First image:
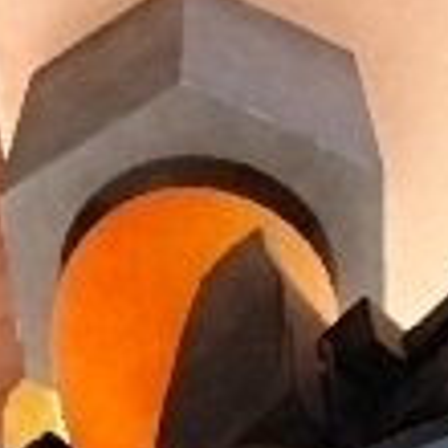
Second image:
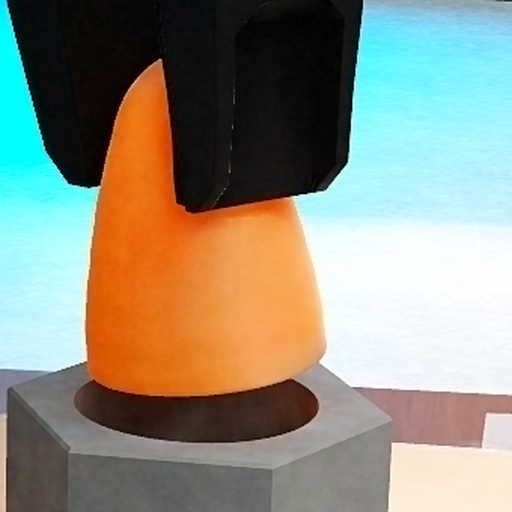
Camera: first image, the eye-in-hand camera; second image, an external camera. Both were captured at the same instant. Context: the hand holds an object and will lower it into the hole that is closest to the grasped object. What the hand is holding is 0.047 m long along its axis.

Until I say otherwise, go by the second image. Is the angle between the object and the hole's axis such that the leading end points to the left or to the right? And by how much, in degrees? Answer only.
Right, 7°
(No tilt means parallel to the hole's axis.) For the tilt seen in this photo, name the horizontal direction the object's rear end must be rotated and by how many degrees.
Right, 7°
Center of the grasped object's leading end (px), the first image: (196, 315)
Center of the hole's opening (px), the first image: (197, 280)
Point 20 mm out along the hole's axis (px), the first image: (196, 361)
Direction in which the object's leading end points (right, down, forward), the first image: [0.01, -0.36, 0.93]
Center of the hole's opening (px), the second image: (199, 401)
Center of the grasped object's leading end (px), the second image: (210, 361)
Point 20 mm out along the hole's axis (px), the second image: (203, 273)
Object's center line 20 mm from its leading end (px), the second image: (197, 232)
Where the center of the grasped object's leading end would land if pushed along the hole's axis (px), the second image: (209, 402)
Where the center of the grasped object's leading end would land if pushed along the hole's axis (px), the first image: (196, 290)
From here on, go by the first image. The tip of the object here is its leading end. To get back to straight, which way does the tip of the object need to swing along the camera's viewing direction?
Toward the camera
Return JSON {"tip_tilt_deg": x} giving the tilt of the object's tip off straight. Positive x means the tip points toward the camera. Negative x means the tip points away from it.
{"tip_tilt_deg": -7}
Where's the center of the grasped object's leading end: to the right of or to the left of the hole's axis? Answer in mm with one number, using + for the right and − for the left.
-0.1
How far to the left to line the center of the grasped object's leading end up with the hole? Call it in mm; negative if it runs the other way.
-0.1
